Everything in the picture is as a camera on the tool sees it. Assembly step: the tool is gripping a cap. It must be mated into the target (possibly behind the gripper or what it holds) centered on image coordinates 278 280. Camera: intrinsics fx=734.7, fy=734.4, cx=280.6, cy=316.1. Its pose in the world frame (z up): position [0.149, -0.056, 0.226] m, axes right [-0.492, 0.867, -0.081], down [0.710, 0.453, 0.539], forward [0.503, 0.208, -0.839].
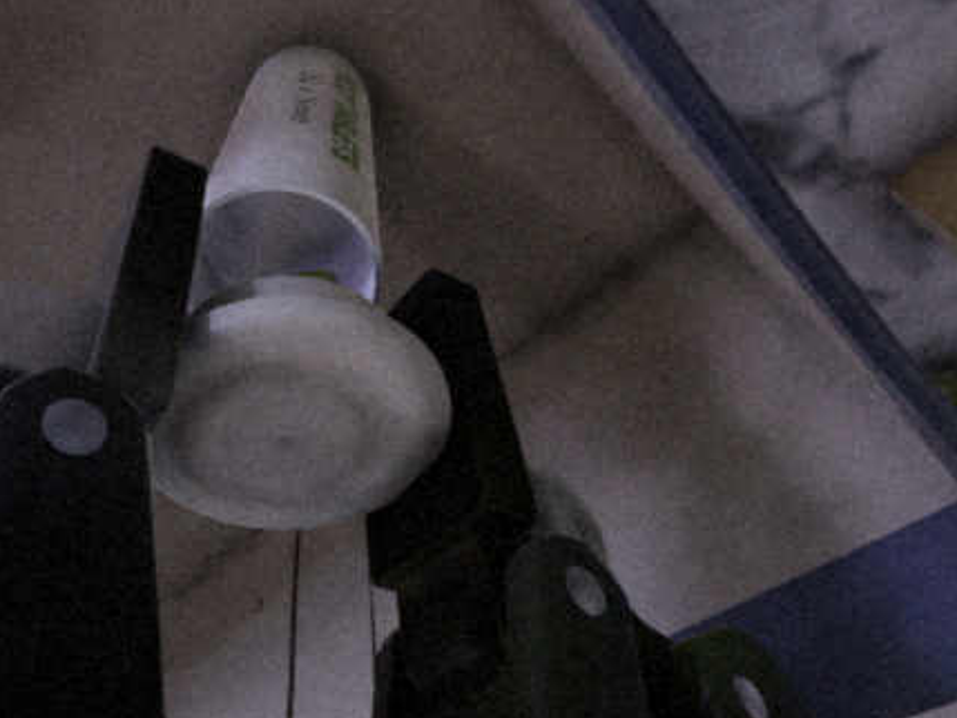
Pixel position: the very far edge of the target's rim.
(267, 358)
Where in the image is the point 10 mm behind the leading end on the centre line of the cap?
(288, 432)
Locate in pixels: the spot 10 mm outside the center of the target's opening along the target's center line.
(271, 318)
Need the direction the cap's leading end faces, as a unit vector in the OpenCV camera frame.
[-0.02, -0.64, 0.77]
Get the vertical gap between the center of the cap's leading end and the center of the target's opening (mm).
21.4 mm
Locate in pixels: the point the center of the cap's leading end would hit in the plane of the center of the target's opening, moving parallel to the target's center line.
(297, 278)
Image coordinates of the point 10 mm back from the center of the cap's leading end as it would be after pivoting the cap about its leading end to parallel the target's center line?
(279, 423)
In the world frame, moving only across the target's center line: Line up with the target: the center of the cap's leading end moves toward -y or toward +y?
-y
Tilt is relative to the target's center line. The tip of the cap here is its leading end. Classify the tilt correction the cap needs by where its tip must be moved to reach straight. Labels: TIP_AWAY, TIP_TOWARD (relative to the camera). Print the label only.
TIP_AWAY
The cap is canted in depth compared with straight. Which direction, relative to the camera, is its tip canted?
Toward the camera
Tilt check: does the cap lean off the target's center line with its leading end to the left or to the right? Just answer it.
Left
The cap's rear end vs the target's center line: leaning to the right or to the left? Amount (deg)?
Right, 7 degrees
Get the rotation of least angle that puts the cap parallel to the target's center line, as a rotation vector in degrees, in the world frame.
[9, -3, 0]
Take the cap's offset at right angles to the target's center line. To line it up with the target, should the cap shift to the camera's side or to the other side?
the other side
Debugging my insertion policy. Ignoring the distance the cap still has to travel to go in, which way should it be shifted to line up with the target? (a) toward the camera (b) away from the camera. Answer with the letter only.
b
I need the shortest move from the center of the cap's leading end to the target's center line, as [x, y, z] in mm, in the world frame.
[1.7, -2.2, 0.0]
